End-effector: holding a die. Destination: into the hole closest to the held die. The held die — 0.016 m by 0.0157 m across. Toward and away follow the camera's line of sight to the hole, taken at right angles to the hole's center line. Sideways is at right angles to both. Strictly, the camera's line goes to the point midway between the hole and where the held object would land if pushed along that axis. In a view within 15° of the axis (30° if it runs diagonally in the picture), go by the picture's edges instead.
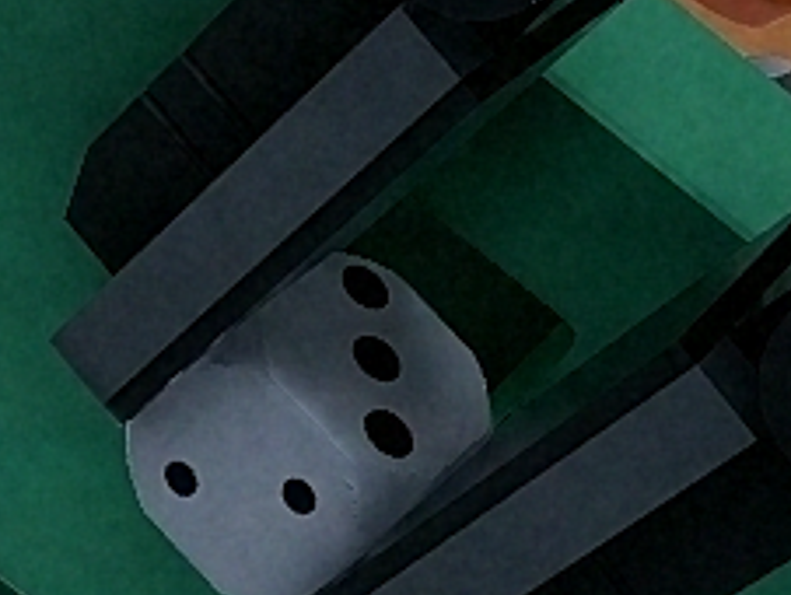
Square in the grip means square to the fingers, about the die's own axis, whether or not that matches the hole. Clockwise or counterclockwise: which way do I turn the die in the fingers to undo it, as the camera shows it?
clockwise
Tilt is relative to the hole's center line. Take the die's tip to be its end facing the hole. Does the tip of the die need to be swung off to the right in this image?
No.
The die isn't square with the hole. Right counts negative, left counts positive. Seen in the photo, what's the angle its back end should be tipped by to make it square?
-15°
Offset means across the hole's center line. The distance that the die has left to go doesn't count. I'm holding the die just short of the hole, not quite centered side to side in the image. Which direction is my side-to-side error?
Rightward.
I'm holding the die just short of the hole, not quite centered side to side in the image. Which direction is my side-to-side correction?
Leftward.
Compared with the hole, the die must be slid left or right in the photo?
Left
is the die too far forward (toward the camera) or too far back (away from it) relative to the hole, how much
too far forward, 3.6 mm
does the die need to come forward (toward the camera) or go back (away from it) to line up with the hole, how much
back, 3.6 mm
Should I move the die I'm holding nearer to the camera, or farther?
I should move it farther.
